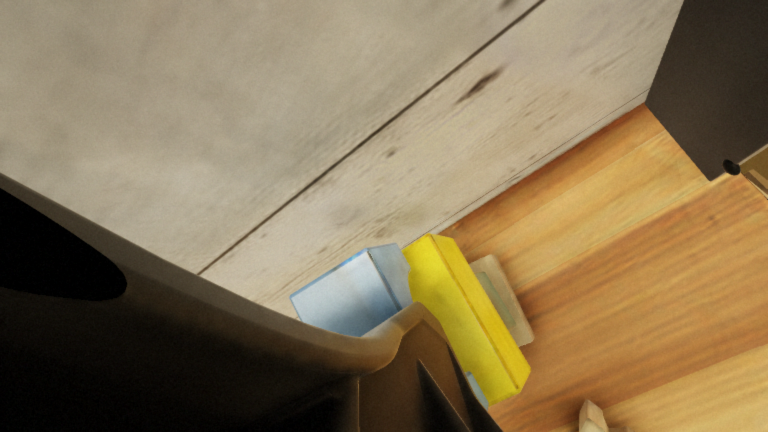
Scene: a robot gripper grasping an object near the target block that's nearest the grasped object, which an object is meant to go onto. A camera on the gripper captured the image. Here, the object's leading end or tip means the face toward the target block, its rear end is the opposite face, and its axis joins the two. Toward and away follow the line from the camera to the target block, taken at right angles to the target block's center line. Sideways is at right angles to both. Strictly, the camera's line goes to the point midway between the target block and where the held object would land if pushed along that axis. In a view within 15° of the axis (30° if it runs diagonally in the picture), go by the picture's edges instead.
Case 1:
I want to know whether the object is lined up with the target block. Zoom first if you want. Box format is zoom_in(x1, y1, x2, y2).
zoom_in(280, 132, 580, 432)
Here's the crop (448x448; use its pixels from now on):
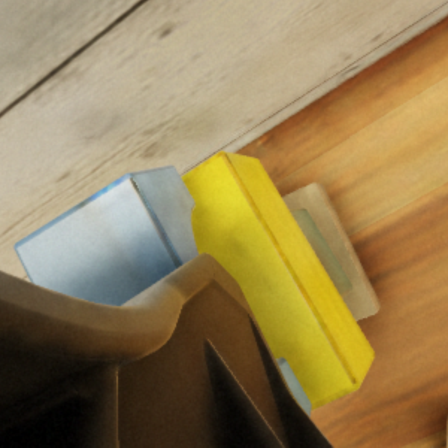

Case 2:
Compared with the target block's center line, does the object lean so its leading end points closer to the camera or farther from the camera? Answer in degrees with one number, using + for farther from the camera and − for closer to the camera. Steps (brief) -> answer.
Leading end at (186, 308)
10 mm back along its center line: (173, 322)
If it were straight, that would be at (167, 315)
The difference has a component of 3.3 px closer to the camera
At about 4.16 px/mm, that's 3.3 / 4.16 = 0.8 mm
Its rear end leans asin(0.8 / 10) = 5° that way, so its leading end points farther from the camera
=> 5

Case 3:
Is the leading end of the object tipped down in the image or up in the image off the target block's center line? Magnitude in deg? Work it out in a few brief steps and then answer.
Leading end at (186, 308)
10 mm back along its center line: (173, 322)
If it were straight, that would be at (167, 315)
The difference has a component of 8.2 px down in the image
At about 4.91 px/mm, that's 8.2 / 4.91 = 1.7 mm
Its rear end leans asin(1.7 / 10) = 10° that way, so its leading end points up in the image
=> 10° up

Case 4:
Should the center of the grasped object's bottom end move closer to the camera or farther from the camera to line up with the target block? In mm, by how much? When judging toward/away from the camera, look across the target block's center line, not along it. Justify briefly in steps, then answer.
Leading end at (186, 308), target block at (233, 288)
Gap along the axis ≈ 6.5 mm
Pushed straight on, it lands at (197, 303)
Its miss has a component of 39.5 px farther from the camera
Scale that way ≈ 3.89 px/mm
Offset = 39.5 / 3.89 = 10.2 mm
=> 10.2 mm closer

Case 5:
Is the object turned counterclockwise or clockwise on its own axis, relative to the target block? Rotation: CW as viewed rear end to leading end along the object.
clockwise

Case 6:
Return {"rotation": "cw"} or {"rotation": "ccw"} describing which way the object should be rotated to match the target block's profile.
{"rotation": "ccw"}
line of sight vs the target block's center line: 21°
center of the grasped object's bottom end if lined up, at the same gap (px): (224, 292)
